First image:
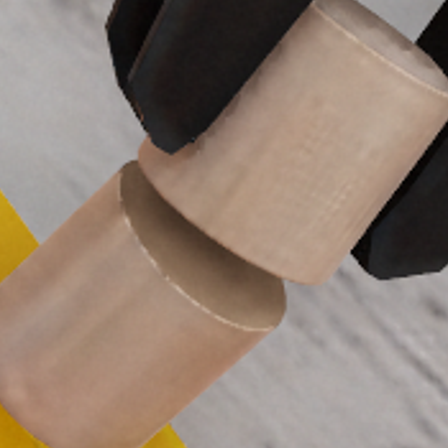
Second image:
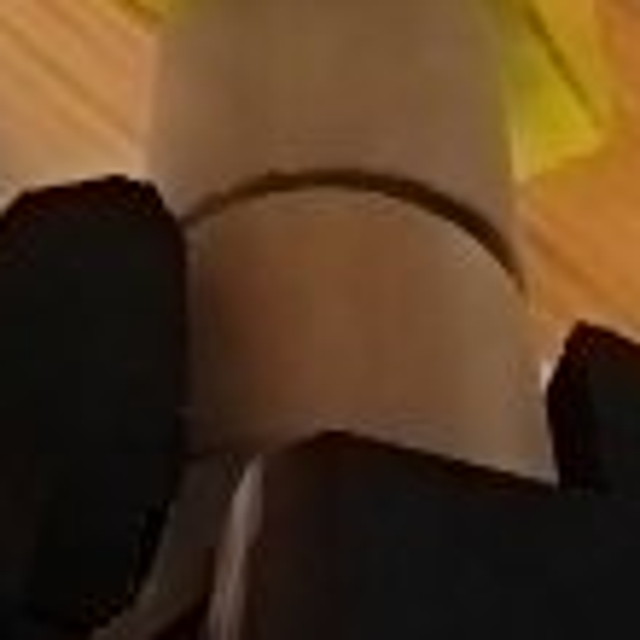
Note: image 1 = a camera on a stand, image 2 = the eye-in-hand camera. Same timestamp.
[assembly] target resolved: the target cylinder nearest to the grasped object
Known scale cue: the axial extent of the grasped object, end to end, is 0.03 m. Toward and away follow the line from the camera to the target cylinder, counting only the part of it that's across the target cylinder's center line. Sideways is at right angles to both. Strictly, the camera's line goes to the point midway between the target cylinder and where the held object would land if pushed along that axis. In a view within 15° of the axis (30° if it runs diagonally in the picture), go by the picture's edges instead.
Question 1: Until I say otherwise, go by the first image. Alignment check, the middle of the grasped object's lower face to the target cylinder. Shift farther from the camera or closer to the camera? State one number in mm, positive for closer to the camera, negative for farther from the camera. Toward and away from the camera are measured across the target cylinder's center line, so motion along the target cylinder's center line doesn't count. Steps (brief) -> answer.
The first image: leading end at [232, 217], target cylinder at [205, 241]
The second image: leading end at [327, 366], target cylinder at [329, 313]
Let g be the gap along the axis, d the offset away from the first image's camera, and s the offset downward in the first image
s ≈ 0.0 mm
In the first image it looks 4.6 mm out along the axis: 0.9 g + 0.44 d = 4.6
In the second image it looks 3.7 mm out along the axis: 0.71 g - 0.48 d + 0.51 s = 3.7
Solving: g = 5.2 mm, d = -0.1 mm
Answer: -0.1
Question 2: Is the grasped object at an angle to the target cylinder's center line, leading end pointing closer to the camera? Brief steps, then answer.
If it were straight, the grasped object would be seen about 65° from end-on
It's seen about 75° from end-on
Its tail end leans 75 - 65 = 10° farther from the camera, so its leading end points closer to the camera
Answer: Yes
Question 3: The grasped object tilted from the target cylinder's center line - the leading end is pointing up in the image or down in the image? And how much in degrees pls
Down, 11°
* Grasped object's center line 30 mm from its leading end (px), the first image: [370, 27]
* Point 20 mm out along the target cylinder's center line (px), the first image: [313, 143]
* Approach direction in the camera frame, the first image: [-0.72, 0.62, 0.31]
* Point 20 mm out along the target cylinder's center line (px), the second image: [330, 527]
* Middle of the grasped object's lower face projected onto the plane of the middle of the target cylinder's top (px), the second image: [326, 314]
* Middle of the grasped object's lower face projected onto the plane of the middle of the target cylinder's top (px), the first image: [205, 242]
